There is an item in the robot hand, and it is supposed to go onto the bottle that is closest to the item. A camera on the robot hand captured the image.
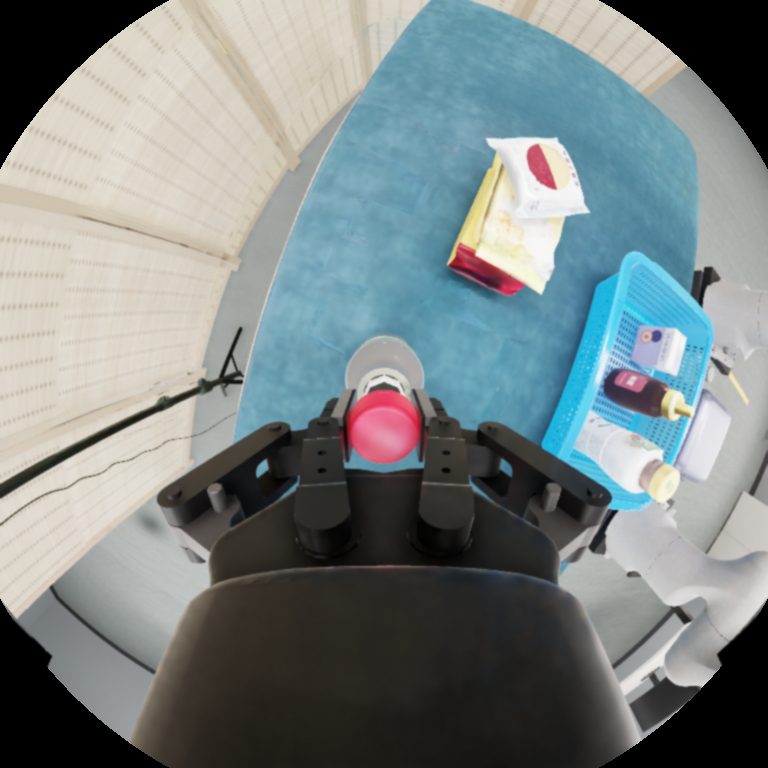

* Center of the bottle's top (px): [383, 401]
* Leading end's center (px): [383, 420]
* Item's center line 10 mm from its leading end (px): [384, 430]
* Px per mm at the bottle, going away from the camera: 1.7
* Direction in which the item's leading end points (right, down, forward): [0.00, -0.34, 0.94]
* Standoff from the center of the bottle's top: 31.9 mm
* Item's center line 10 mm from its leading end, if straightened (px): [383, 427]
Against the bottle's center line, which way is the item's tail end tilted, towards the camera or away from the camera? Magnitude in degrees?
8° away
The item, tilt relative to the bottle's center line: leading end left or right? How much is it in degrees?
1° left
